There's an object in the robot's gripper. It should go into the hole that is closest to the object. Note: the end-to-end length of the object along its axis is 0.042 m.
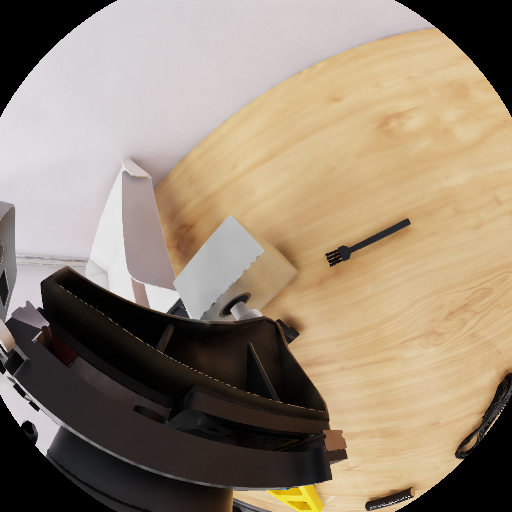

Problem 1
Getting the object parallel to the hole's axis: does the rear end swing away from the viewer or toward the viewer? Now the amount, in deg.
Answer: 3° away
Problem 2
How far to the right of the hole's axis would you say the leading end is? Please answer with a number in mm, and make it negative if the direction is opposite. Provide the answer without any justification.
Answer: +0.4
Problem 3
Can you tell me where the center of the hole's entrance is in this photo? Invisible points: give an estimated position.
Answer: [235, 305]
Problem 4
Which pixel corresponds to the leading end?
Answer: [236, 306]
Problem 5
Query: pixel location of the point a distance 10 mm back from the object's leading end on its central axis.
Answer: [245, 317]
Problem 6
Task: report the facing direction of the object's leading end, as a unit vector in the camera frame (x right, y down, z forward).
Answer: [-0.61, -0.62, 0.49]
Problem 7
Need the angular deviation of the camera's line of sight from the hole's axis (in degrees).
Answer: 71
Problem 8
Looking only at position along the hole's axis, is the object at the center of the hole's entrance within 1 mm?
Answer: yes
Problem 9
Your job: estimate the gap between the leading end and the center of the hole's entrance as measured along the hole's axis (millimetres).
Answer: 0.7
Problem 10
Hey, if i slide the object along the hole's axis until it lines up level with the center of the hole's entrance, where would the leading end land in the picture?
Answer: [236, 306]
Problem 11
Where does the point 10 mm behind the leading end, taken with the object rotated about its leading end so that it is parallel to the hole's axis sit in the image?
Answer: [245, 317]
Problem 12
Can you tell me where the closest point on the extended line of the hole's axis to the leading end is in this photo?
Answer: [235, 306]
